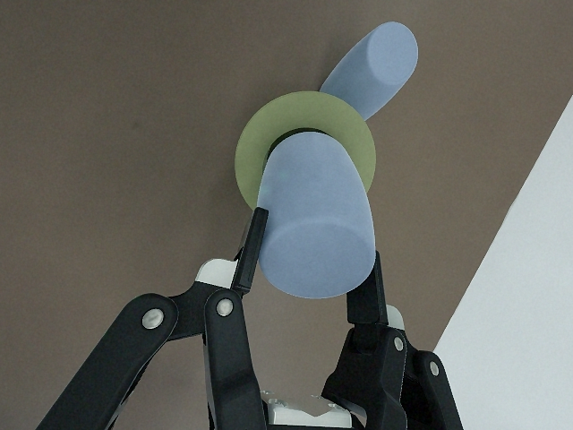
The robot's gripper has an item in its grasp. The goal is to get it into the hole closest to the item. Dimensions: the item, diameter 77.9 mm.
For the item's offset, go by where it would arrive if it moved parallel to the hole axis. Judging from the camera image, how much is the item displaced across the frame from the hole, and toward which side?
2.4 mm toward the right
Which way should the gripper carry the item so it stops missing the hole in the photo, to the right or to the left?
It should carry it to the left.
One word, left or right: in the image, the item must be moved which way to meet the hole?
left
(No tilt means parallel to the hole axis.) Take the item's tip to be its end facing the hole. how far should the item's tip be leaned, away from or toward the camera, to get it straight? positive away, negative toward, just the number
+4.8°
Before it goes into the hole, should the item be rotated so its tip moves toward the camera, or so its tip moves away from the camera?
It should be rotated so its tip moves away from the camera.
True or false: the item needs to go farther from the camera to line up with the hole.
False
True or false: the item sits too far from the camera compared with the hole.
True
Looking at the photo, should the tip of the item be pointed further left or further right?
It should be pointed further left.
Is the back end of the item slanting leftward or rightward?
It slants leftward.
